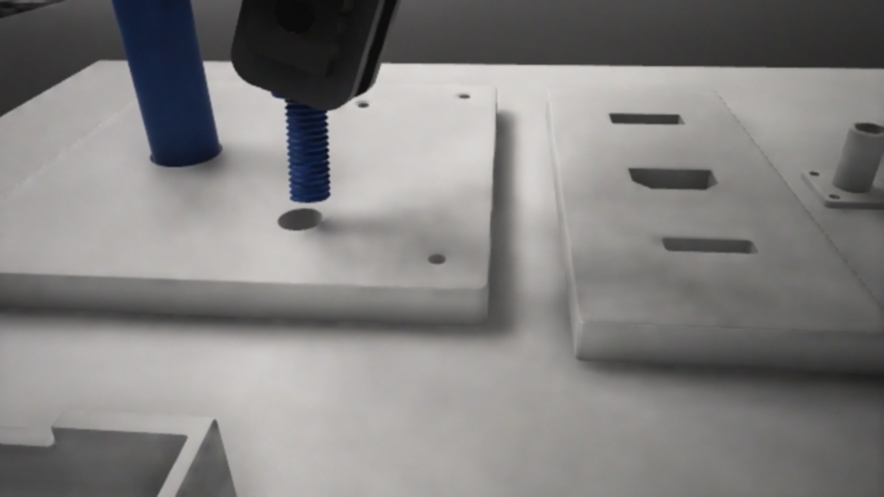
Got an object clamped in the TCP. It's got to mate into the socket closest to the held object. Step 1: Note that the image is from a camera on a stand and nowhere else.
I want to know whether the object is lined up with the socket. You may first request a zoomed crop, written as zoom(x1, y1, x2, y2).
zoom(190, 60, 390, 260)
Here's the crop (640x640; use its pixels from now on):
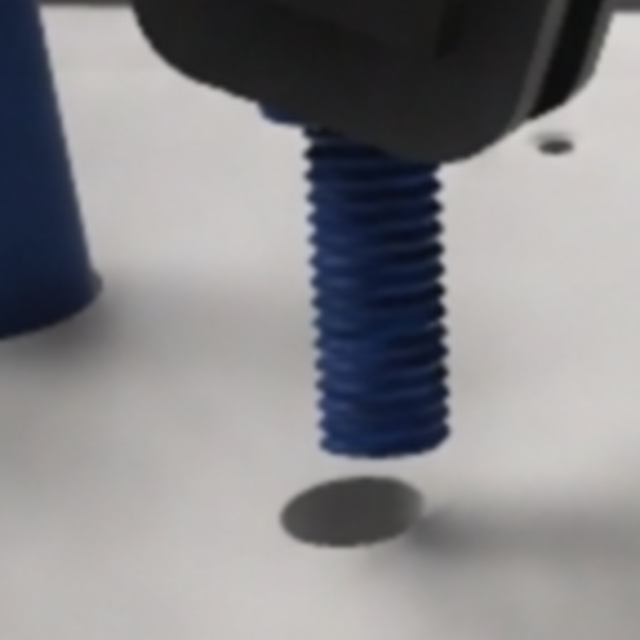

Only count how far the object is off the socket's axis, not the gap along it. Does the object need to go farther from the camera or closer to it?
Farther from the camera, by 1 mm.

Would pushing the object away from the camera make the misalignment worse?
No

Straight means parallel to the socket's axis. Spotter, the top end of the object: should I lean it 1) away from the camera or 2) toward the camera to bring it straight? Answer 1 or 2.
2

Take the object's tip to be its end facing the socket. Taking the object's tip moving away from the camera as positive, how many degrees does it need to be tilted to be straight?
12.0°

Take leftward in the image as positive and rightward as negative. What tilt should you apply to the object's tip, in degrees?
-4.9°
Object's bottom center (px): [385, 442]
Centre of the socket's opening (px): [354, 509]
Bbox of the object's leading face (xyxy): [318, 426, 451, 460]
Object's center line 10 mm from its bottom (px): [378, 286]
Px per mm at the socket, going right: 15.8
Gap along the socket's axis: 5 mm
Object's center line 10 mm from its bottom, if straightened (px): [365, 297]
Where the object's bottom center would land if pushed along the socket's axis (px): [394, 512]
